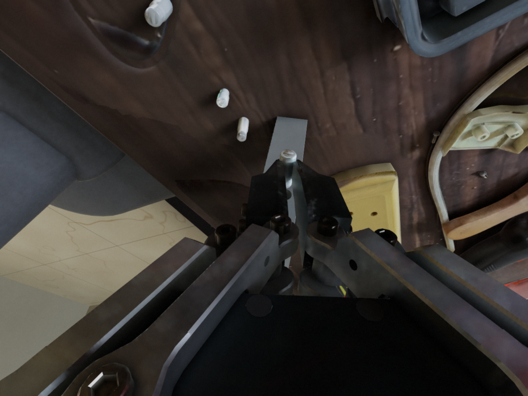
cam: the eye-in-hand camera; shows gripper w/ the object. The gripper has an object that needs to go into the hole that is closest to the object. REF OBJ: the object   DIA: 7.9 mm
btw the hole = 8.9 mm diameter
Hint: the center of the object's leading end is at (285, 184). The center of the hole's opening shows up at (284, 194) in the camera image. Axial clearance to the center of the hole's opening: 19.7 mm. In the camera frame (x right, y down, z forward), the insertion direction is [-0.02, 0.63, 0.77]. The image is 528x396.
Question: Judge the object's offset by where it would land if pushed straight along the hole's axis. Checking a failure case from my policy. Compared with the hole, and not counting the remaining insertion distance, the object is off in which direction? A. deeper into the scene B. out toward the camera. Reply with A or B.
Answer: B

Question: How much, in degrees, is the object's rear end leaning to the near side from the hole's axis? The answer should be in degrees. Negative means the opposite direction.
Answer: -5

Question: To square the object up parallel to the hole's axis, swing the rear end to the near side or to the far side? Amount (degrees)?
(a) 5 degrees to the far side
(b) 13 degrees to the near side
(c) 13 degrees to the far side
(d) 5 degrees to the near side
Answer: d

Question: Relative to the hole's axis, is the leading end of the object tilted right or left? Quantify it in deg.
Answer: Right, 1 degree
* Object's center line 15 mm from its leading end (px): (287, 161)
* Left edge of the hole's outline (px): (276, 193)
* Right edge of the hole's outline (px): (291, 195)
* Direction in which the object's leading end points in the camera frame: [-0.02, 0.70, 0.71]
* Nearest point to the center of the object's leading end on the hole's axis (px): (287, 171)
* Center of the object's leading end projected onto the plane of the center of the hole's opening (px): (282, 207)
